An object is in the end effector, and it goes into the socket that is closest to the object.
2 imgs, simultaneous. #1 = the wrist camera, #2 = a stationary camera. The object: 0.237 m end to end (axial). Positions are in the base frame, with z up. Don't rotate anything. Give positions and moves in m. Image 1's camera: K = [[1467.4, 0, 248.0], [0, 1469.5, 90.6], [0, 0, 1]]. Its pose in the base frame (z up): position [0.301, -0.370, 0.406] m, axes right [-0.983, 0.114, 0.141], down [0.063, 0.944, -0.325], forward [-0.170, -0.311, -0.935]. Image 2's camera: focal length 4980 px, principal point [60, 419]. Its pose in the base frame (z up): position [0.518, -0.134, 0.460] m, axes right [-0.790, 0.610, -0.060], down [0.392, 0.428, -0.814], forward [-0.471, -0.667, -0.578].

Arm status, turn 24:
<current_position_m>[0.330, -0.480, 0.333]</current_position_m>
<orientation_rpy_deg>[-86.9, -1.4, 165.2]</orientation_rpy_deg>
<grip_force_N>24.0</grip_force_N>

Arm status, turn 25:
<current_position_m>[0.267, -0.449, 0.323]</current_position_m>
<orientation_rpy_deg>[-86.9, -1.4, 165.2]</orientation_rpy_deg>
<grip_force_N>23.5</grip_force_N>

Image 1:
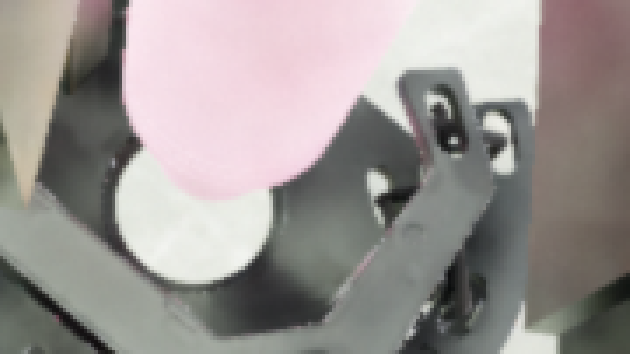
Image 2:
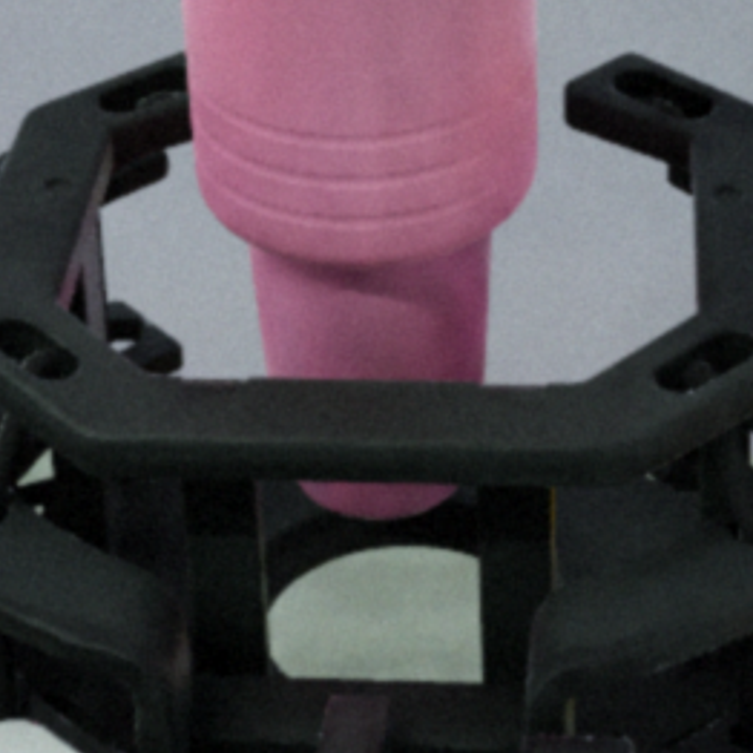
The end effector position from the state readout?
[0.267, -0.449, 0.323]
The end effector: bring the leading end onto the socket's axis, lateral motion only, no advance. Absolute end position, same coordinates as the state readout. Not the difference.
[0.269, -0.444, 0.323]
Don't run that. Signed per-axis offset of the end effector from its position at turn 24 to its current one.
[-0.063, 0.031, -0.010]
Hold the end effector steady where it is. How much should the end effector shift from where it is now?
[0.000, 0.000, 0.000]
